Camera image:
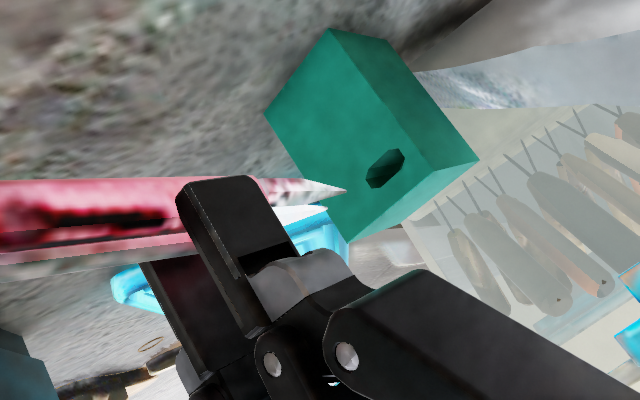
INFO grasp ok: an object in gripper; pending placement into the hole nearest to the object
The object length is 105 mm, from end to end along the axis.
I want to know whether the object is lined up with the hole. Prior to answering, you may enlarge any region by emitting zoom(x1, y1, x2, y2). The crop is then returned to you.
zoom(230, 100, 480, 350)
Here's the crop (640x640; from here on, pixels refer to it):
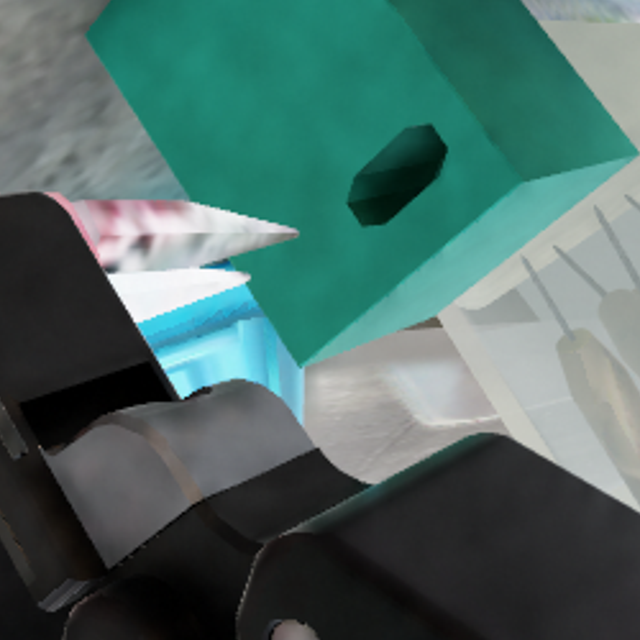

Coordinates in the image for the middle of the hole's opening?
(395, 176)

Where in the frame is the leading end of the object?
(271, 255)

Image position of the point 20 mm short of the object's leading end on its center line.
(168, 263)

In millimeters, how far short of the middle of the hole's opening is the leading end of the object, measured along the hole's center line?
45.0 mm

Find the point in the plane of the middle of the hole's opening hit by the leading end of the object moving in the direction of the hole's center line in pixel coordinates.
(433, 214)

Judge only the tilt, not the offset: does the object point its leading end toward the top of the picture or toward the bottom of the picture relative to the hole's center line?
Down

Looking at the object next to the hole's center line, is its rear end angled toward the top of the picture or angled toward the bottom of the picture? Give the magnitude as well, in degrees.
6° up

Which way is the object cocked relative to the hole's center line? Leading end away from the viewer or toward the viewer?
Toward

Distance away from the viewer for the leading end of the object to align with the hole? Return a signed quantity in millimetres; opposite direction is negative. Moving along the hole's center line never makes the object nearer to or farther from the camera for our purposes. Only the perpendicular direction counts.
5.5

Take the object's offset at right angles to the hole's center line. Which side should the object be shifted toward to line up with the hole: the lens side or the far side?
the far side

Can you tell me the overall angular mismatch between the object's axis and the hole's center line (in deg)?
7
